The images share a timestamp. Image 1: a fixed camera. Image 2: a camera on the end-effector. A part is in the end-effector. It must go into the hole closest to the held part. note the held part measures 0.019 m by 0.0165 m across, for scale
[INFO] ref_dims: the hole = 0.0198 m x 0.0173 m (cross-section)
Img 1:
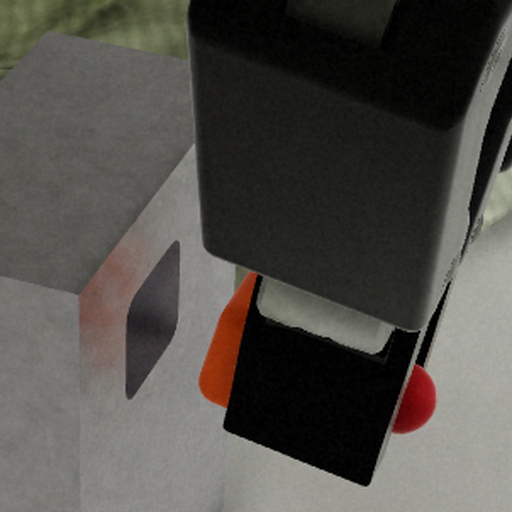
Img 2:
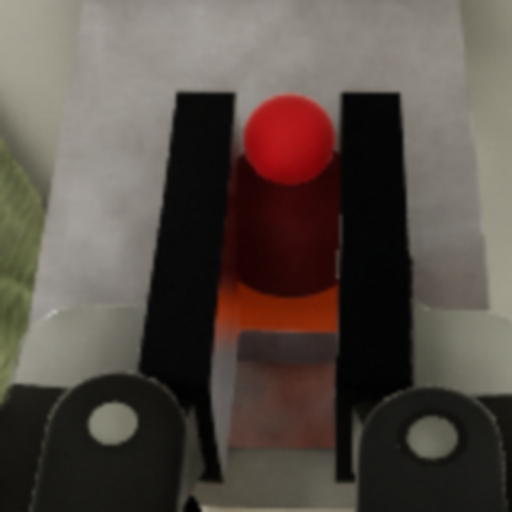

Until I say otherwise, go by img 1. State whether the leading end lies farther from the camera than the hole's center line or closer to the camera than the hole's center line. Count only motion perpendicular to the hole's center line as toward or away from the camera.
Closer
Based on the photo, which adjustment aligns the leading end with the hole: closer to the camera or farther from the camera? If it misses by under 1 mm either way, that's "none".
Farther
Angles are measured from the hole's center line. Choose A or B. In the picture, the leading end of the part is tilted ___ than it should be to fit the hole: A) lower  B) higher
B
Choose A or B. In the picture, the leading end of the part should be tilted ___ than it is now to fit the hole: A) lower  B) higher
A
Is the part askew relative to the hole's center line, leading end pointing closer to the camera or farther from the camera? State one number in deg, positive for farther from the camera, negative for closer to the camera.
-8.5
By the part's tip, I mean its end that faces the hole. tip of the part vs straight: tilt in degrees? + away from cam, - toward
-8.5°
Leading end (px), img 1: (226, 319)
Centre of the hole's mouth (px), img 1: (153, 319)
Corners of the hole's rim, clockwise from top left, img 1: (180, 230), (178, 331), (125, 408), (126, 305)
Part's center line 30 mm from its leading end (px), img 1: (427, 410)
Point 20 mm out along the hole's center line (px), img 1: (289, 352)
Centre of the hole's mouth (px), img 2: (294, 304)
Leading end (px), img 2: (291, 289)
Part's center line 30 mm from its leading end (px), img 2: (289, 110)
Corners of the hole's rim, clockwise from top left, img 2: (222, 246), (368, 247), (371, 363), (215, 362)
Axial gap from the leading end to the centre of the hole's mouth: 10.6 mm
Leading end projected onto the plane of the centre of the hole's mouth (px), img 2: (292, 323)
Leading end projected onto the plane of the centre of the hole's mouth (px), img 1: (154, 301)
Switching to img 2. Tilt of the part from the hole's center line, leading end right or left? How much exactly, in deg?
0.0 degrees
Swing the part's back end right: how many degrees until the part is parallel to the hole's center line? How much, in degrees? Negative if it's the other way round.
0.0
